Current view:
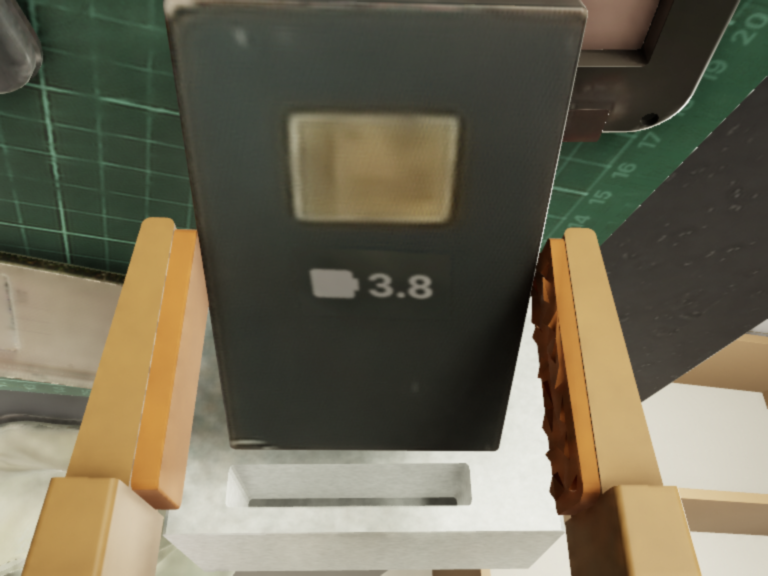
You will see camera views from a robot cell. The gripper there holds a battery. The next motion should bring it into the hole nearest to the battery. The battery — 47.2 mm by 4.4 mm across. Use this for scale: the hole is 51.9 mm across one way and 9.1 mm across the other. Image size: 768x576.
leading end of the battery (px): (365, 443)
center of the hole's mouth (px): (349, 484)
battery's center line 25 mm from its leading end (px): (367, 339)
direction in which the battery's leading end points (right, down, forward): [-0.03, 0.78, 0.62]
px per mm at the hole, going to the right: 4.7
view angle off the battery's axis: 39°
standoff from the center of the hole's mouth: 29 mm
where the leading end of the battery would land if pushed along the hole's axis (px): (366, 488)
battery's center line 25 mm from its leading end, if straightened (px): (362, 386)
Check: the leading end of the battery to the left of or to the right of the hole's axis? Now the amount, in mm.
4 mm right
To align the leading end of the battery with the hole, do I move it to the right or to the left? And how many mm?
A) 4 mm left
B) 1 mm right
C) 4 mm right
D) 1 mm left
A
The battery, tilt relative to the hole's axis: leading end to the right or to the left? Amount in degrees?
3° left
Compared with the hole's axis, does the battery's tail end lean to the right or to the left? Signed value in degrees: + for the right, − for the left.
3
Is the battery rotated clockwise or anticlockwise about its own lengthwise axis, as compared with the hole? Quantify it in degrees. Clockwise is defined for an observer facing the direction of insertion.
0°
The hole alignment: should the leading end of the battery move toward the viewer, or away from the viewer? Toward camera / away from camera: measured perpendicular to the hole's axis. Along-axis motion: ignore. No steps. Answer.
away
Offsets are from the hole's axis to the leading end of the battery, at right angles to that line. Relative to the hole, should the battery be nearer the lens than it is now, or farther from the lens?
Farther
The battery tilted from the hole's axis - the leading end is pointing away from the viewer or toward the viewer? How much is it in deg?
20° toward
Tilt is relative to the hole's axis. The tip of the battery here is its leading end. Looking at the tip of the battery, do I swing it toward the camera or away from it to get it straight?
Away
